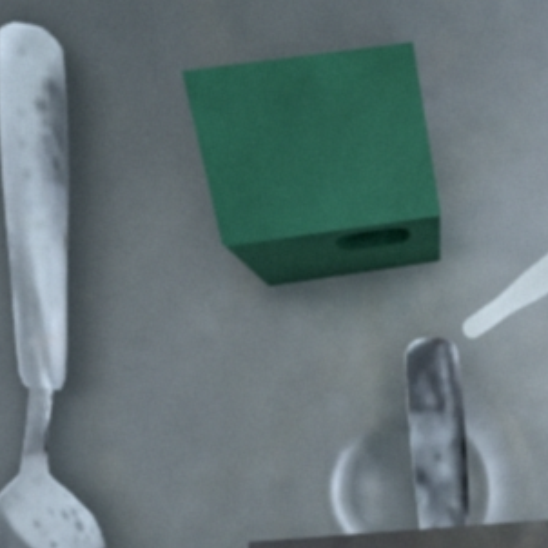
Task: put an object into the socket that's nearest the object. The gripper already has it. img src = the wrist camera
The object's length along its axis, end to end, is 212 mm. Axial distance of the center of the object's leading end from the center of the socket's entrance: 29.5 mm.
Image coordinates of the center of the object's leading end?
(430, 340)

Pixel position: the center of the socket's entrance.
(373, 239)

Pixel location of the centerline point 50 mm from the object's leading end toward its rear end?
(443, 508)

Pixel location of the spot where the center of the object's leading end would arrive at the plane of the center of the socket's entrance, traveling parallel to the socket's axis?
(412, 233)

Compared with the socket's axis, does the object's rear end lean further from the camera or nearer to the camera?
Nearer

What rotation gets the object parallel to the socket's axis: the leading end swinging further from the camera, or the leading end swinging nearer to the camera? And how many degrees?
Nearer, 9°

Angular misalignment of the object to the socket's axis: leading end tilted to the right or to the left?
Right

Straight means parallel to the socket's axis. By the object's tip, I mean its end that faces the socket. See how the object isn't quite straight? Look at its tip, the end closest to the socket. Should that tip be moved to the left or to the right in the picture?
Left

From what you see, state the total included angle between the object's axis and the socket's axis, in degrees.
11°
